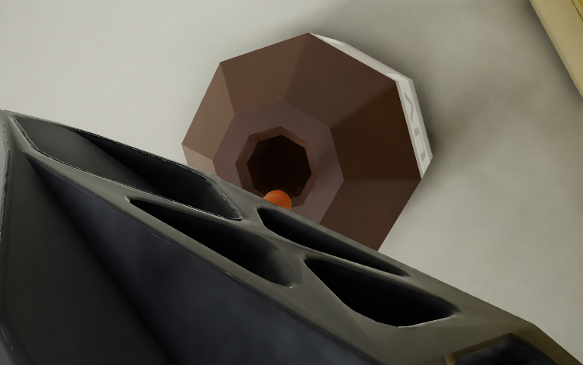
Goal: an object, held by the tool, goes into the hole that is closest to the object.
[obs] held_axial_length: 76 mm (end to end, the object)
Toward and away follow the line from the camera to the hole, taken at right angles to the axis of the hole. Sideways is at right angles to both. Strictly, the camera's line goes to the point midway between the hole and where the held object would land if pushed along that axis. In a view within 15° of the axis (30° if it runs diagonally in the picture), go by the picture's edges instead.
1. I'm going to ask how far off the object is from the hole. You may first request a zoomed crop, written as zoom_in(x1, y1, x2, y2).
zoom_in(150, 110, 360, 320)
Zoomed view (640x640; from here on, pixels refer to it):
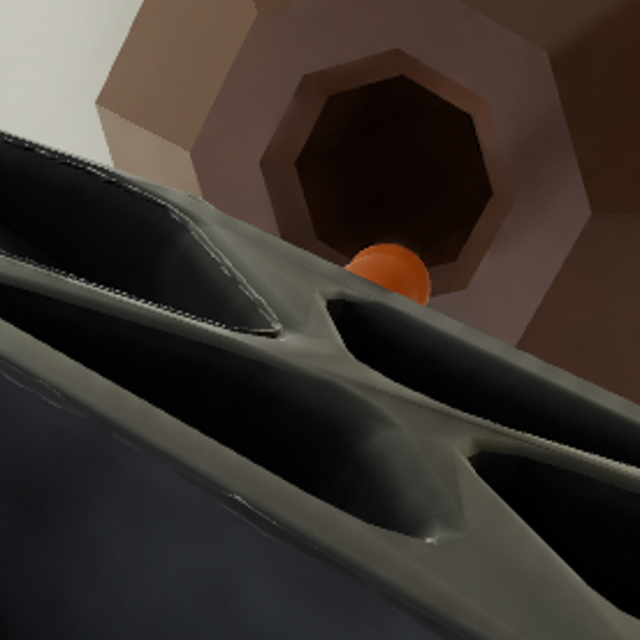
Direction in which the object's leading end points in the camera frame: [0.28, -0.16, 0.95]
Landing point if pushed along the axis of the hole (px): (425, 261)
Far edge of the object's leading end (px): (367, 296)
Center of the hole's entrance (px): (384, 181)
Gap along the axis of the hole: 5 mm
